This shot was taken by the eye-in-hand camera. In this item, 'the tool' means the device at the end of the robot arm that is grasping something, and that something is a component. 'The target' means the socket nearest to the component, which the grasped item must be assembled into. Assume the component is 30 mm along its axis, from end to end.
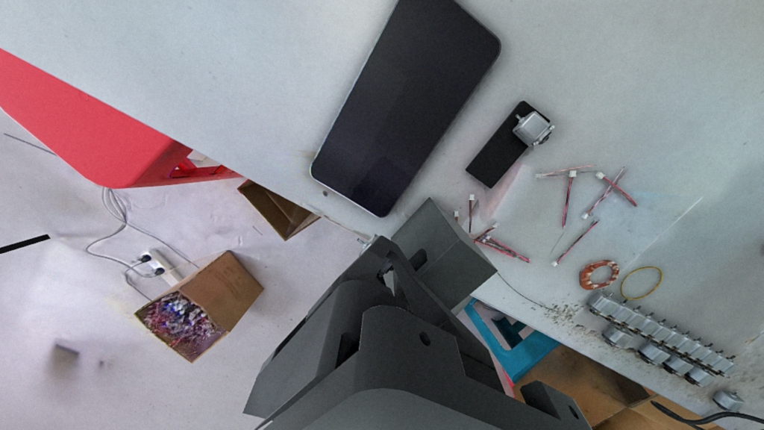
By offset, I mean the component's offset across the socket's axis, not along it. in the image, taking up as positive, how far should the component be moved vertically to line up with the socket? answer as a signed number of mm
+9.3 mm
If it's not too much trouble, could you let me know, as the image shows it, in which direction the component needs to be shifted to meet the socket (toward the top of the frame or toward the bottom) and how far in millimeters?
Toward the top of the frame, 9.3 mm
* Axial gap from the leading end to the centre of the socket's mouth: 0.0102 m
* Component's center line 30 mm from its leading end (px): (357, 239)
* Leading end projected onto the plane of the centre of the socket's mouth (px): (406, 274)
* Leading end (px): (394, 266)
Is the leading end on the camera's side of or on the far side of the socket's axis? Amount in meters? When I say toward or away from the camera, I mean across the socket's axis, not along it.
Far side, 0.0003 m
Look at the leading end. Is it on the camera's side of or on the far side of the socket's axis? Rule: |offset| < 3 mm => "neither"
neither
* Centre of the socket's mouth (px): (414, 263)
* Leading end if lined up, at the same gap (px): (403, 254)
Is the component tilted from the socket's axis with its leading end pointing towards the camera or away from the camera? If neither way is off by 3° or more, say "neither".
Towards
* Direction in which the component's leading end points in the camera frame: [0.79, 0.60, 0.12]
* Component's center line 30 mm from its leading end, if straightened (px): (358, 239)
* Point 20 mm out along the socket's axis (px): (391, 246)
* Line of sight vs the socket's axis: 64°
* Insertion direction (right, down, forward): [0.77, 0.60, 0.21]
